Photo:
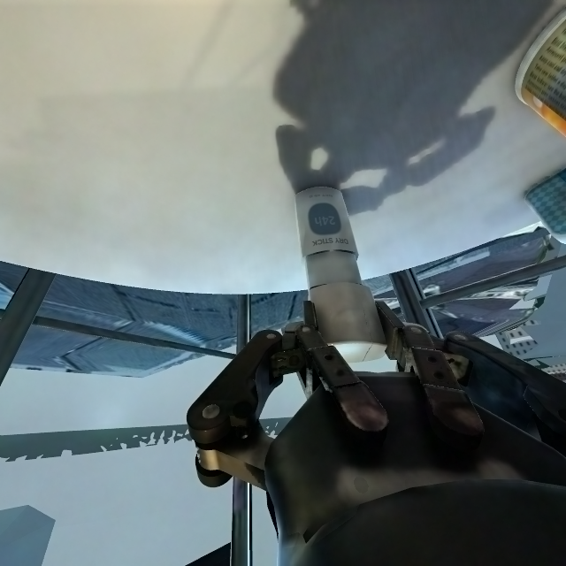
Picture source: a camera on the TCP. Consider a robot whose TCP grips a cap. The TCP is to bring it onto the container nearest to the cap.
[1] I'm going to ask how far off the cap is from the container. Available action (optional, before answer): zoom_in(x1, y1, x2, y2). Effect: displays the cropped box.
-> zoom_in(280, 280, 410, 410)
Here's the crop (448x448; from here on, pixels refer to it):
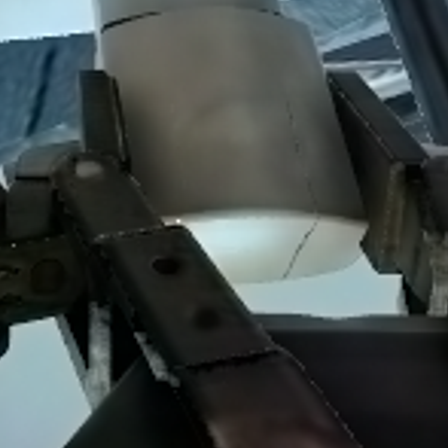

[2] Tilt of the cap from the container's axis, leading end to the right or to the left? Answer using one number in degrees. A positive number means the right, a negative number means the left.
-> 1

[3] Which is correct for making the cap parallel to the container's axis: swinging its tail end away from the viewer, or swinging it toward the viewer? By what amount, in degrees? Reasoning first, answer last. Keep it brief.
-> If it were straight, the cap would be seen about 65° from end-on
It's seen about 53° from end-on
Its tail end leans 65 - 53 = 12° toward the viewer, so its leading end points away from the viewer
Answer: 12° away

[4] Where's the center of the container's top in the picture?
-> (189, 37)

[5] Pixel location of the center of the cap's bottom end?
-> (200, 52)

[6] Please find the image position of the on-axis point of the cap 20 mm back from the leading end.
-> (215, 131)

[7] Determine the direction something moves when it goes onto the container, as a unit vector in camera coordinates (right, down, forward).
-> [-0.06, -0.86, 0.50]

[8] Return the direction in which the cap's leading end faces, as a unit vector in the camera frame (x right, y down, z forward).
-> [0.01, -0.75, 0.66]

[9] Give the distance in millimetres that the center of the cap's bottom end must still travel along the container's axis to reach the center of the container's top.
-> 4.1 mm

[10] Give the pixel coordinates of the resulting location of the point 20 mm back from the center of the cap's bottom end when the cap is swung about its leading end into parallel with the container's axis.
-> (218, 140)

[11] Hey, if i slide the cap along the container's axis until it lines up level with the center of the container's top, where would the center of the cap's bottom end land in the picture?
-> (197, 35)
